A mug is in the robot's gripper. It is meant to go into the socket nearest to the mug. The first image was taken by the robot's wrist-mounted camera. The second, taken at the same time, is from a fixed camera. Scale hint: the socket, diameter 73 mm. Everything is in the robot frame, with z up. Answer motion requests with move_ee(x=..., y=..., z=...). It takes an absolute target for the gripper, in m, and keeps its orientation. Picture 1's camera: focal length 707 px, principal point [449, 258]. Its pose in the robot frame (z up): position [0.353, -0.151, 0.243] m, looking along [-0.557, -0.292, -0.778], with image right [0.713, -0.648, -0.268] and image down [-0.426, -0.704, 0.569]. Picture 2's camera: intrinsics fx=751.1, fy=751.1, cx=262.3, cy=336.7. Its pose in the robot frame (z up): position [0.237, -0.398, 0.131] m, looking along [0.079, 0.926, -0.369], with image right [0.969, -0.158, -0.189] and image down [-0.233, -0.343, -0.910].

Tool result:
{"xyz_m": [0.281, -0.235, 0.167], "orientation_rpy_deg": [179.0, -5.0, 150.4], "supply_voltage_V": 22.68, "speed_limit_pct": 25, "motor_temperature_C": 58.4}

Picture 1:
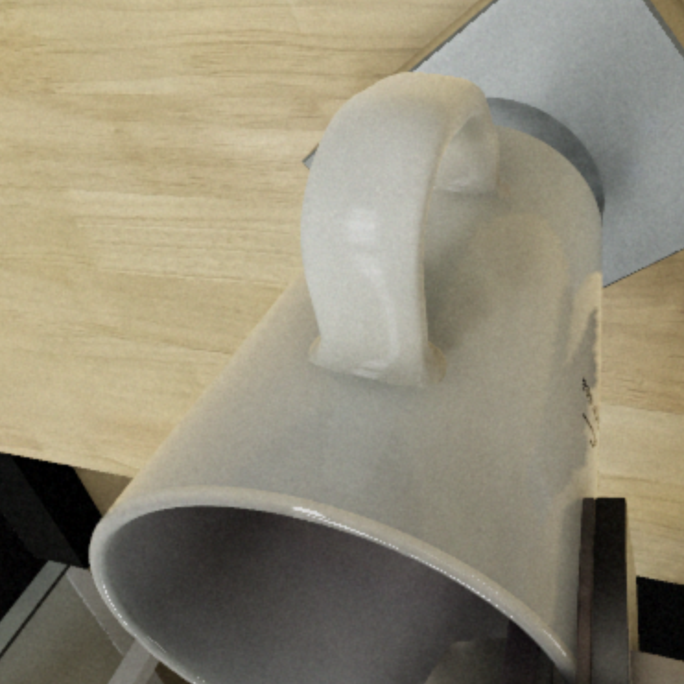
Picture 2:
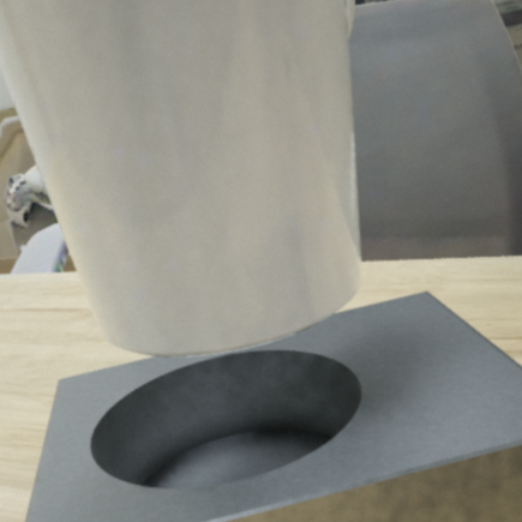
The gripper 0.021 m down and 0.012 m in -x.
move_ee(x=0.269, y=-0.235, z=0.146)
